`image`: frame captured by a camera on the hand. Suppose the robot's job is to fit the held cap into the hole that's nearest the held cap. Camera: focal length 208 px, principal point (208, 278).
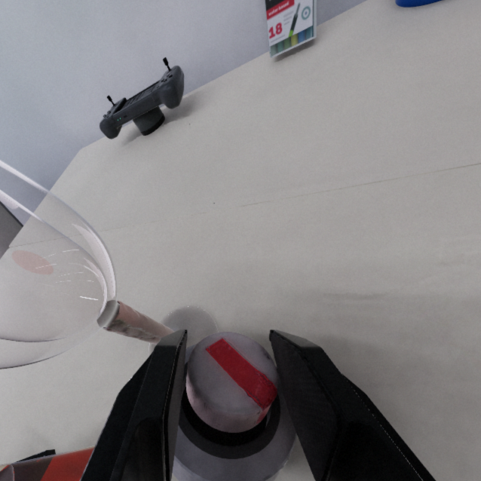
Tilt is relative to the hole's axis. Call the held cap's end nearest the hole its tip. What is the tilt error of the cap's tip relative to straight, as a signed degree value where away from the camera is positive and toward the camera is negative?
+3°
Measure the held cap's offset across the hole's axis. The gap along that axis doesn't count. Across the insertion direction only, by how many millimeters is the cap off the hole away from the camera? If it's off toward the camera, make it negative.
+1.8 mm
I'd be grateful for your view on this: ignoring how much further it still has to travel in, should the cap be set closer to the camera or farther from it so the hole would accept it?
closer
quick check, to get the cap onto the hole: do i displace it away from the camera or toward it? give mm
toward the camera, 1.8 mm
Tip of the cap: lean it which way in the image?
Right
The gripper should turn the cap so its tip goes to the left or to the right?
So the tip goes to the right.
